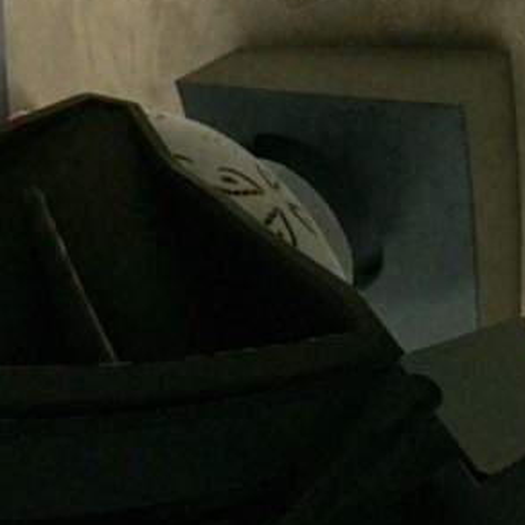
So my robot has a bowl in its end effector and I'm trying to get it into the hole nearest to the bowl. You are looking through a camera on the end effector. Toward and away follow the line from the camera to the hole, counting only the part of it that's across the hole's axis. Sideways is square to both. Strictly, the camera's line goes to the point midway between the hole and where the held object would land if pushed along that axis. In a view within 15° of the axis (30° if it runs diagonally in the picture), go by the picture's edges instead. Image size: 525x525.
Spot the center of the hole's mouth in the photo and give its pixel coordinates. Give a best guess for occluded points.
(299, 219)

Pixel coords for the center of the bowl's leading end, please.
(289, 233)

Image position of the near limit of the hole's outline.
(347, 176)

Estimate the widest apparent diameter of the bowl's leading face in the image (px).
168 px

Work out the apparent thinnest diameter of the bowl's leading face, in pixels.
88 px

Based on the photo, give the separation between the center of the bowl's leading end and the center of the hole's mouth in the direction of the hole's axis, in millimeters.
10.3 mm

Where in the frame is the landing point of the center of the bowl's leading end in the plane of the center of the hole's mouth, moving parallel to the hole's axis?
(311, 214)

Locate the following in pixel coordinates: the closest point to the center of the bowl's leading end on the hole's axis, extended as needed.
(277, 238)

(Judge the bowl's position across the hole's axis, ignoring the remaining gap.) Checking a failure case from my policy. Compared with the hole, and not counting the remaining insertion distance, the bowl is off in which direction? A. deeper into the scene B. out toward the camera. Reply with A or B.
B

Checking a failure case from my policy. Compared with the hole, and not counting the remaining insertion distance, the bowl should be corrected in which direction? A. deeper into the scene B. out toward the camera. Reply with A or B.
A

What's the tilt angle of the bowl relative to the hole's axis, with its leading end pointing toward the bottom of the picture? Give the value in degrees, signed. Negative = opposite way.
+6

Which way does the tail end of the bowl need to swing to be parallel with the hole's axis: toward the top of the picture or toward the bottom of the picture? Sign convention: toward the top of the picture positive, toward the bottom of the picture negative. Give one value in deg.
-6

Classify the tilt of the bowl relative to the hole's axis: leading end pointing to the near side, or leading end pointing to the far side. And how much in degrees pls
near side, 2 deg

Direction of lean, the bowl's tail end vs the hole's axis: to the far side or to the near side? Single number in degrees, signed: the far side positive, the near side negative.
+2
